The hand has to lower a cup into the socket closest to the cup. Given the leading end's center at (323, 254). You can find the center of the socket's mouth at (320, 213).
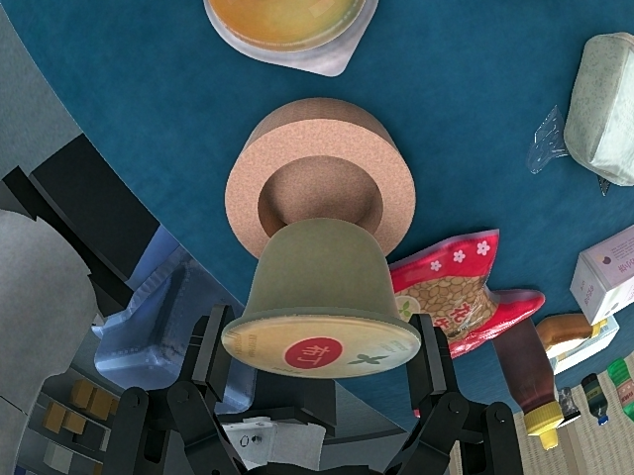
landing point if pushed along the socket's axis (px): (322, 229)
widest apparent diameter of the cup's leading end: 112 px
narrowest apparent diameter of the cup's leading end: 68 px
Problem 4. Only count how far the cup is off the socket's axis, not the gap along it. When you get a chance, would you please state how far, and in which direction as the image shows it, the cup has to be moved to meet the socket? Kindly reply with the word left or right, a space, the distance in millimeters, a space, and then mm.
left 1.0 mm
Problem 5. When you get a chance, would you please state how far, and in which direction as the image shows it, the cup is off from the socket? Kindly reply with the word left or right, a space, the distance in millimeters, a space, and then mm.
right 1.0 mm
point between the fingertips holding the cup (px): (321, 317)
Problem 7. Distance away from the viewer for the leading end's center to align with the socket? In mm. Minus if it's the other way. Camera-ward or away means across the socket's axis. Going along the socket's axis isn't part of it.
-10.6
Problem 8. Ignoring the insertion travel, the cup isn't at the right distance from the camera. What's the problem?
It's too far from the camera.
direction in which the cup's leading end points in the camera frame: [0.03, -0.77, 0.64]
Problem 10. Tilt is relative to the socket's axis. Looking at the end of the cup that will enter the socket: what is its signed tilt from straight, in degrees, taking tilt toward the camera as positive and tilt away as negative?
10°
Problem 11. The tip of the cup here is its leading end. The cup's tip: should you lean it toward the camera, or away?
away
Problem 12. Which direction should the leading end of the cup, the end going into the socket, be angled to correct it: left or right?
left
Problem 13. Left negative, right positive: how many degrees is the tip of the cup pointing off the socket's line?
2°
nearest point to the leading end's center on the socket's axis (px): (320, 237)
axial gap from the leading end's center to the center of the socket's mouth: 19.1 mm
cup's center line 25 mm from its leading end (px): (322, 301)
